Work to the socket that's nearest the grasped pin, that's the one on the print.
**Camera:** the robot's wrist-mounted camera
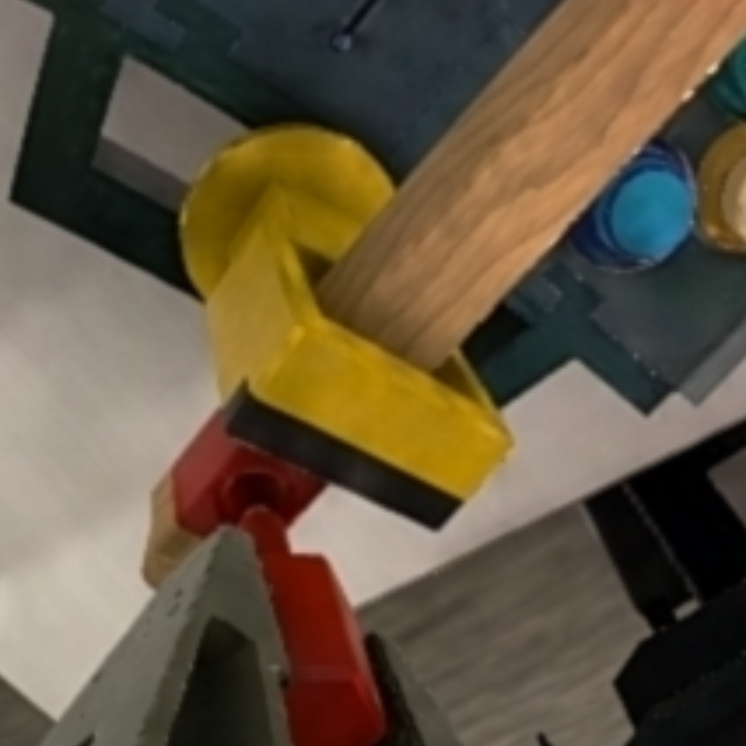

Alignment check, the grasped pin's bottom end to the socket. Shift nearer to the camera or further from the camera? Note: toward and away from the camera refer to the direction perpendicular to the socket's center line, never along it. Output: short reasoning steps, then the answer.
Leading end at (257,514), socket at (256,502)
Gap along the axis ≈ 6.3 mm
Pushed straight in, it lands at (252,487)
Its miss has a component of 15.0 px nearer to the camera
Scale that way ≈ 5.28 px/mm
Offset = 15.0 / 5.28 = 2.8 mm
Answer: Further
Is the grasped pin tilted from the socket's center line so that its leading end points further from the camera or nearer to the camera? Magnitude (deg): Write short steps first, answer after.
Leading end at (257,514)
30 mm back along its center line: (282,648)
If it were straight, that would be at (286,675)
The difference has a component of 24.4 px nearer to the camera
At about 5.62 px/mm, that's 24.4 / 5.62 = 4.3 mm
Its back end leans asin(4.3 / 30) = 8° that way, so its leading end points further from the camera
Answer: 8° further
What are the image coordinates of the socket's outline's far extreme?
(261,531)
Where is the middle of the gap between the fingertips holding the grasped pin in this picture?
(288,617)
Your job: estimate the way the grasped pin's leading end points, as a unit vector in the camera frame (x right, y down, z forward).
[-0.10, -0.55, 0.83]
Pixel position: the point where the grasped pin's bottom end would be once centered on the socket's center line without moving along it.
(261,529)
